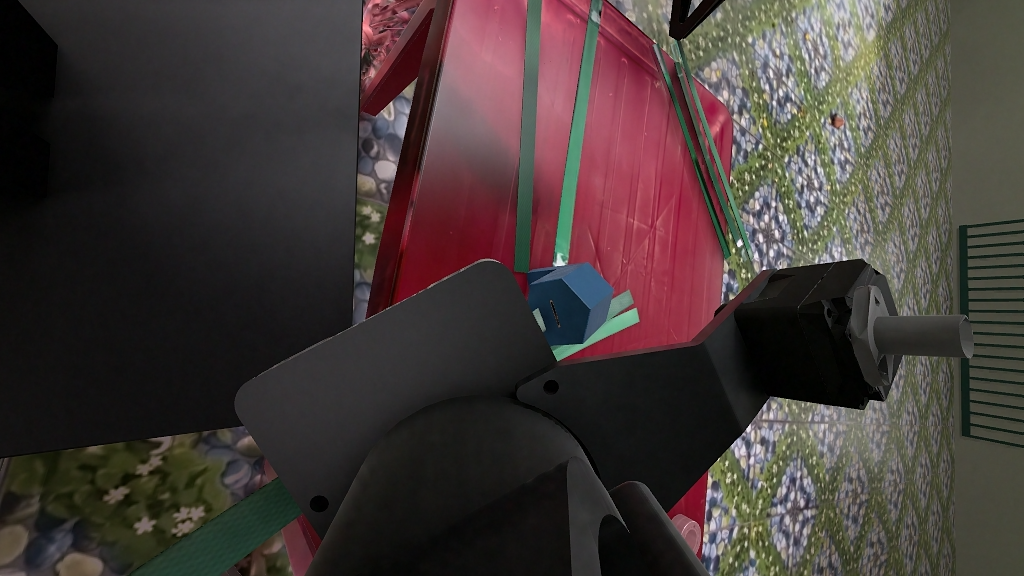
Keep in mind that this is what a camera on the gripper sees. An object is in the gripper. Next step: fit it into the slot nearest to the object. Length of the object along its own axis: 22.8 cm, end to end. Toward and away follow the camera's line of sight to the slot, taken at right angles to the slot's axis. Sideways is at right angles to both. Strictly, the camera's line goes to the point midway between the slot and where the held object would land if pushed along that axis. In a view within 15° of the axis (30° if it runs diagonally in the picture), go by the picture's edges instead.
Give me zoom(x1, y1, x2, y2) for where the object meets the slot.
zoom(500, 250, 600, 350)
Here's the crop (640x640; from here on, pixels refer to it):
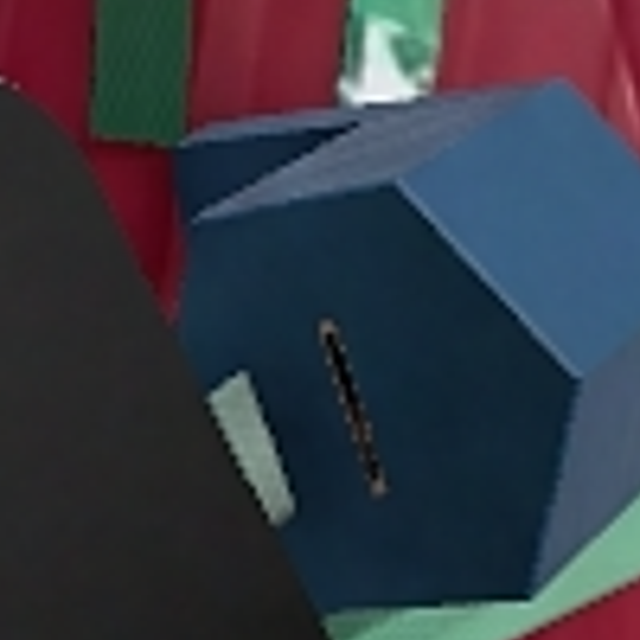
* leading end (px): (271, 440)
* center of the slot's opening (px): (354, 408)
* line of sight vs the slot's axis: 38°
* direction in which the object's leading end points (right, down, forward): [0.59, -0.30, 0.75]
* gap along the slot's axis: 10.6 mm
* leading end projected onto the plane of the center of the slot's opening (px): (322, 403)
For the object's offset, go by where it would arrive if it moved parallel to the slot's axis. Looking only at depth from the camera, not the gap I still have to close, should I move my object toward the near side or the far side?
Toward the near side.
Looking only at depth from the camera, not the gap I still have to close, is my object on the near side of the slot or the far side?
It's on the far side.
